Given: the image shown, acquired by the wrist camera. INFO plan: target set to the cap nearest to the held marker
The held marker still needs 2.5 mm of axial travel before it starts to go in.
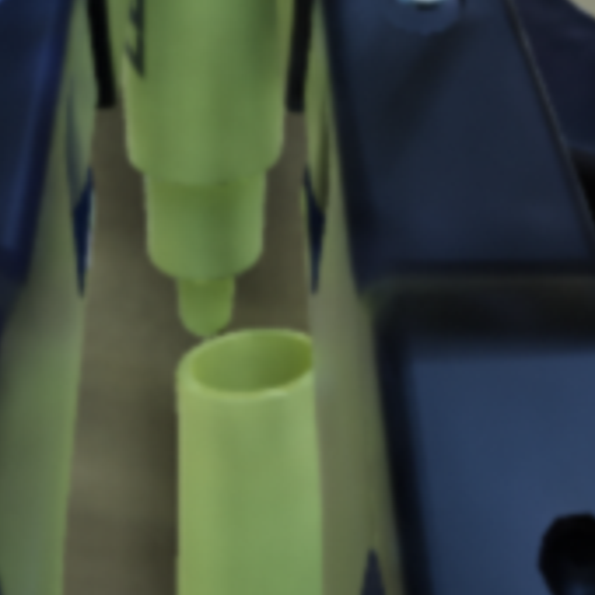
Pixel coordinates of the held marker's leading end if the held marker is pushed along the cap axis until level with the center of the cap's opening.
(207, 365)
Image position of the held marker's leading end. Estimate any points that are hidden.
(205, 338)
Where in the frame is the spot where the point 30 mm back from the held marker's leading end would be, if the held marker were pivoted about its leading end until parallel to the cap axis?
(187, 32)
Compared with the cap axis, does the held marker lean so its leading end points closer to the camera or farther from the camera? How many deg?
Farther, 13°
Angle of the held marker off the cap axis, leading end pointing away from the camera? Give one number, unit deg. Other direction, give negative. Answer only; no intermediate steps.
+13
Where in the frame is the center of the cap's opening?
(253, 360)
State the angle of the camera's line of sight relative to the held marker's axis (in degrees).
58°
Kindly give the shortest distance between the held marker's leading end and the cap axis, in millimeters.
4.8 mm
